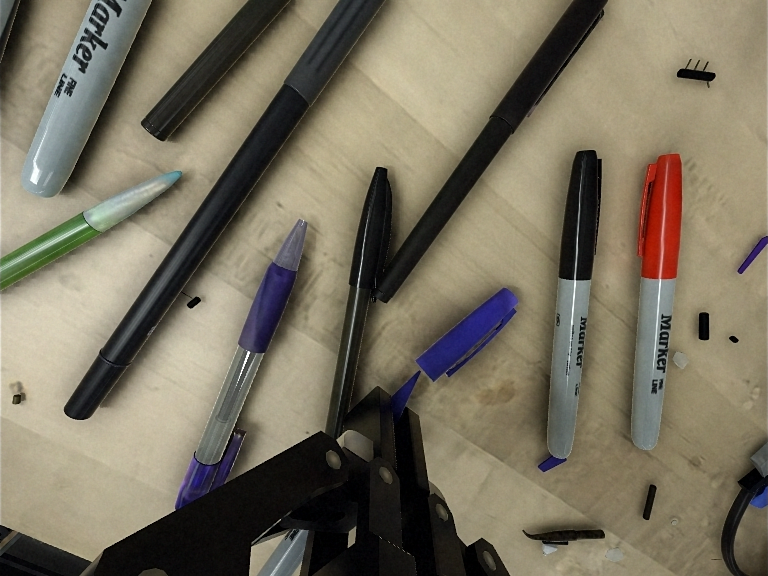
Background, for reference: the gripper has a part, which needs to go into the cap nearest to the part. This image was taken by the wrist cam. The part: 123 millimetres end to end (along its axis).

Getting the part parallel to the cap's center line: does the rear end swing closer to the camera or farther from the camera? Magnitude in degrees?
Farther, 1°

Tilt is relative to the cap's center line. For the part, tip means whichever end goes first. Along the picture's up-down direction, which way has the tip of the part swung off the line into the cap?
Upward

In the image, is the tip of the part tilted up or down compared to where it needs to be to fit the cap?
up

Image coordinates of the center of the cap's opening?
[424, 371]

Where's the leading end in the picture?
[420, 370]

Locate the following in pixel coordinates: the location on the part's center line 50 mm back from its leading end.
[344, 476]

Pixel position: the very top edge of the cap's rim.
[416, 362]

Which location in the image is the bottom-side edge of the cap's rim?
[432, 380]

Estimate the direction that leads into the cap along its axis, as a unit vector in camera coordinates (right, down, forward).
[0.76, -0.65, 0.07]

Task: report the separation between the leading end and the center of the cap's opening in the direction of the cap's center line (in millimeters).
1.1 mm

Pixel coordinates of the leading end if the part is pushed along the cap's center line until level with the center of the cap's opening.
[422, 368]

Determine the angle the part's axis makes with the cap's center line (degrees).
13°
